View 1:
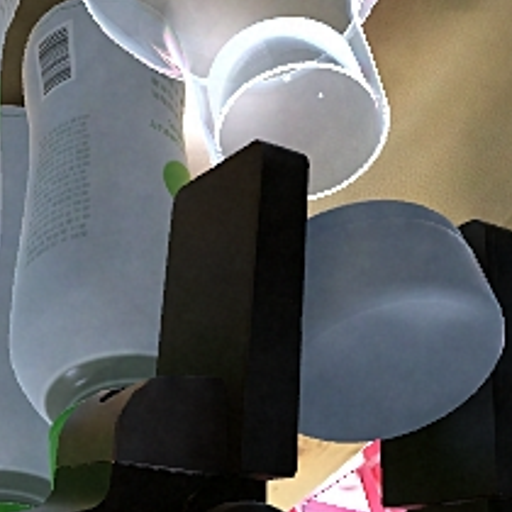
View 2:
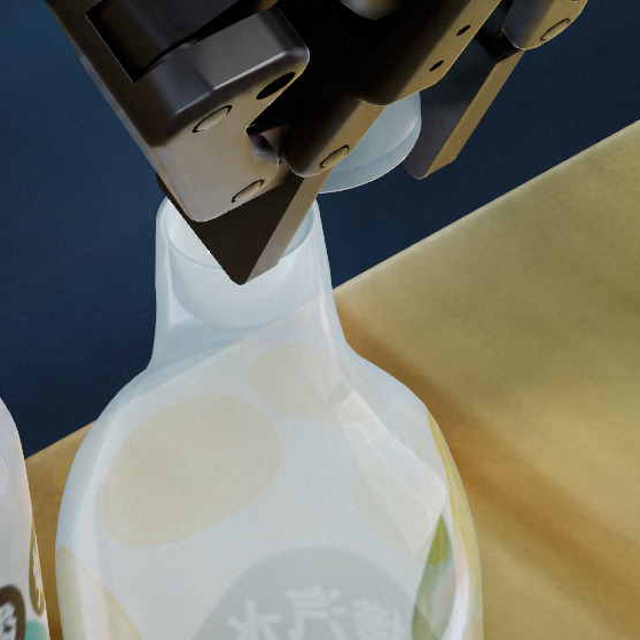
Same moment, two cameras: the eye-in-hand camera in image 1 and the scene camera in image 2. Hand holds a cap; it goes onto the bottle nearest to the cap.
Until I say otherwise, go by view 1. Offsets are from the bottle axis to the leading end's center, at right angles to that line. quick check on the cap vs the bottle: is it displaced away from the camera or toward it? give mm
away from the camera, 13.1 mm
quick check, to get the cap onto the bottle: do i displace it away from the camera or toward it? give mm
toward the camera, 13.1 mm
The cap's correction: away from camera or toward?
Toward the camera.
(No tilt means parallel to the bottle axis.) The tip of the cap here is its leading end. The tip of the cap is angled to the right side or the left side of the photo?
It is angled to the left side.
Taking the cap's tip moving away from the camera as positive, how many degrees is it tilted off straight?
2°
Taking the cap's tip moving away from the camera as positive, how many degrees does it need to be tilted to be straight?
-2°
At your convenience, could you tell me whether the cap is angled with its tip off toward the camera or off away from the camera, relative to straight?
Away
